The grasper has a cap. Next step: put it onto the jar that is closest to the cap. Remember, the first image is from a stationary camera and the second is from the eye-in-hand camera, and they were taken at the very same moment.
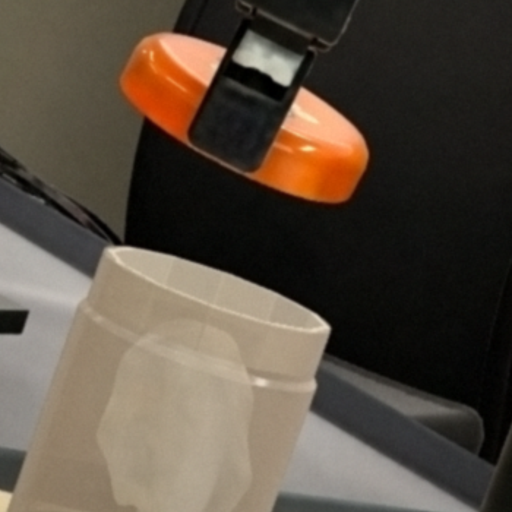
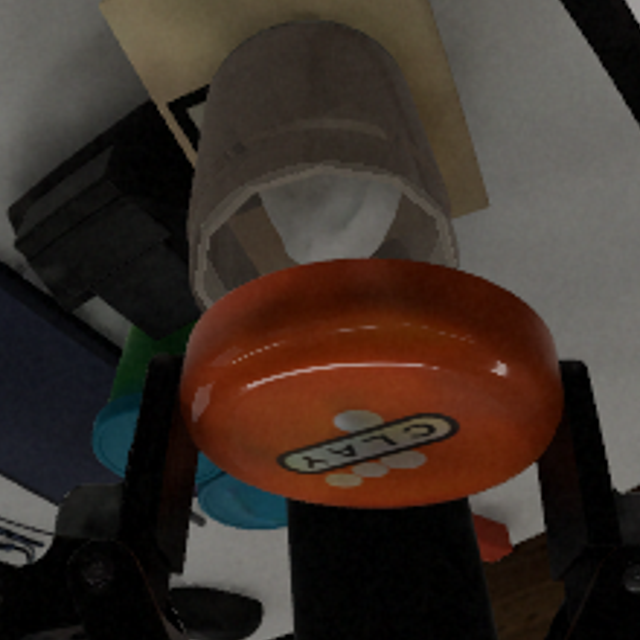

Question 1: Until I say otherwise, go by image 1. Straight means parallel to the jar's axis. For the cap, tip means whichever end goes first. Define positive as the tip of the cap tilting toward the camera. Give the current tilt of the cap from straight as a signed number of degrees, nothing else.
-7
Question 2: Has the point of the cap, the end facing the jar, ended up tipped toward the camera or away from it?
Away from it
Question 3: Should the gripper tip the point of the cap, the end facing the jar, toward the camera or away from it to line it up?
Toward the camera
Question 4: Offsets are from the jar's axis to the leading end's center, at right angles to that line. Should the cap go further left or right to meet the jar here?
right
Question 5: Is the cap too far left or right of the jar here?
left
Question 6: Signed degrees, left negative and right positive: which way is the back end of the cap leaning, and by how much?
+8°
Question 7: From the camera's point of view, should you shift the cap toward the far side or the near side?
The near side
